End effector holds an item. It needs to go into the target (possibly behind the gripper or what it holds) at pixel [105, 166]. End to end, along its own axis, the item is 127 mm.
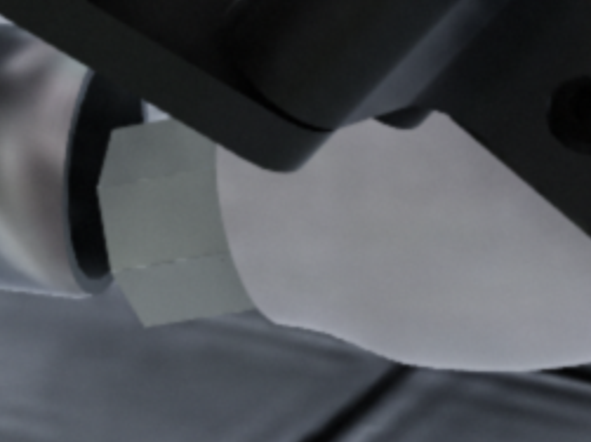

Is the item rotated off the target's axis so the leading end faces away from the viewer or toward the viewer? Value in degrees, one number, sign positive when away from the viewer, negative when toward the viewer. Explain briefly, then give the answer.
If it were straight, the item would be seen about 73° from end-on
It's seen about 67° from end-on
Its tail end leans 73 - 67 = 6° toward the viewer, so its leading end points away from the viewer
Final answer: 6

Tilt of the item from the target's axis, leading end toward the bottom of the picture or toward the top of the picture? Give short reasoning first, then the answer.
Leading end at (143, 226)
30 mm back along its center line: (444, 171)
If it were straight, that would be at (456, 260)
The difference has a component of 86.7 px toward the top of the picture
At about 11.01 px/mm, that's 86.7 / 11.01 = 7.9 mm
Its tail end leans asin(7.9 / 30) = 15° that way, so its leading end points toward the bottom of the picture
Final answer: Down

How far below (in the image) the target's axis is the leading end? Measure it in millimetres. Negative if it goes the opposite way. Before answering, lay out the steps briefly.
Leading end at (143, 226), target at (105, 166)
Gap along the axis ≈ 3.8 mm
Pushed straight in, it lands at (105, 222)
Its miss has a component of 56.3 px toward the bottom of the picture
Scale that way ≈ 10.59 px/mm
Offset = 56.3 / 10.59 = 5.3 mm
Final answer: 5.3

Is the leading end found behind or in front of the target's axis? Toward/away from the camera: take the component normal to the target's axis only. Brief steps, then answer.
Leading end at (143, 226), target at (105, 166)
Gap along the axis ≈ 3.8 mm
Pushed straight in, it lands at (105, 222)
Its miss has a component of 6.5 px away from the viewer
Scale that way ≈ 3.21 px/mm
Offset = 6.5 / 3.21 = 2.0 mm
Final answer: Behind

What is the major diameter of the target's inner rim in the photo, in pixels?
228

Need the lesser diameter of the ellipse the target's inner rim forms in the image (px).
69

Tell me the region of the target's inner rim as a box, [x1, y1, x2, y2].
[67, 52, 140, 279]
